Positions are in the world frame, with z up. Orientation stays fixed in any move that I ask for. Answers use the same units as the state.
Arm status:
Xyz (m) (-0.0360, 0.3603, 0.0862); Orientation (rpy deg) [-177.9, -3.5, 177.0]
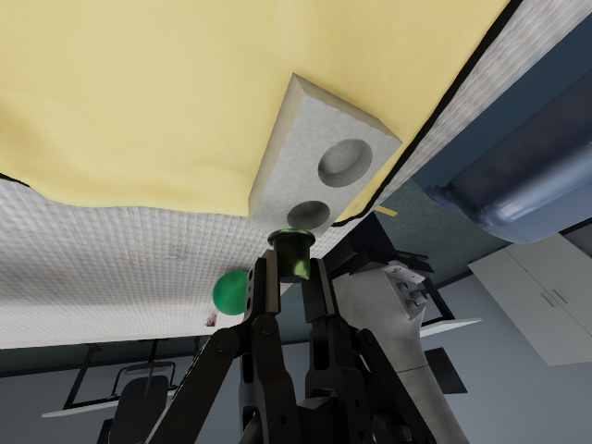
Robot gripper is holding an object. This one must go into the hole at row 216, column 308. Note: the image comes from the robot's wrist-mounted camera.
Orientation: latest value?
[-177.9, -3.5, 177.0]
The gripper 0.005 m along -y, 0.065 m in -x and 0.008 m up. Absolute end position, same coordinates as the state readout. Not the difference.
(-0.1010, 0.3553, 0.0942)
